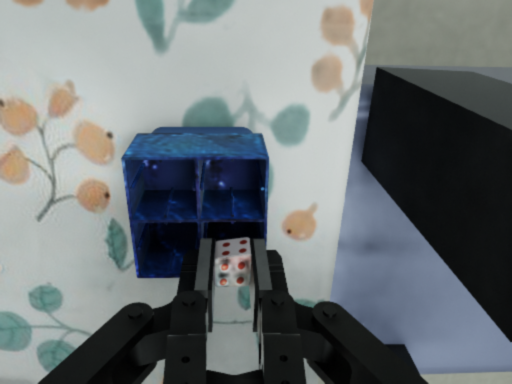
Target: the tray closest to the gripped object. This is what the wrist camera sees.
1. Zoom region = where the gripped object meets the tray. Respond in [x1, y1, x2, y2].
[170, 200, 280, 310]
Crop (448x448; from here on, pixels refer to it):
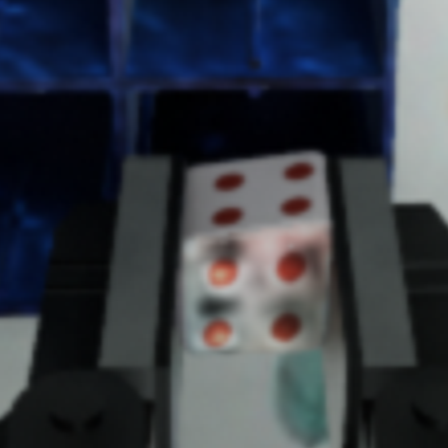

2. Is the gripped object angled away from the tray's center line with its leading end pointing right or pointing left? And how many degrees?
0°

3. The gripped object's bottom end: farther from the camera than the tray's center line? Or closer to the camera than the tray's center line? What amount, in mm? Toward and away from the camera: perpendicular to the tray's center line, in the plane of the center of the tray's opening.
0.2 mm closer

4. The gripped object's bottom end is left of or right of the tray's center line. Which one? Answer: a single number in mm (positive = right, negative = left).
-0.1

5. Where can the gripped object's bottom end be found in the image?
(255, 211)

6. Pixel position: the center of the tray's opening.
(255, 200)

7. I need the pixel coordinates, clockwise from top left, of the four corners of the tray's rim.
(125, 91), (384, 88), (377, 303), (132, 308)

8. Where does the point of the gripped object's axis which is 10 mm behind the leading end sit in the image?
(256, 260)

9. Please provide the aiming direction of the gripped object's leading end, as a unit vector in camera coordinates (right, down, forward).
[-0.06, -0.42, 0.91]

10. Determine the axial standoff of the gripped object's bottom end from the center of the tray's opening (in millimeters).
2.6

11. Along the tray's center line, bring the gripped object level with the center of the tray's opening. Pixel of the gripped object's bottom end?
(254, 199)

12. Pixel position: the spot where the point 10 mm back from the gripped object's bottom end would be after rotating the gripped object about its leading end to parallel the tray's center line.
(256, 259)

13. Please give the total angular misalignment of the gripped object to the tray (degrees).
1
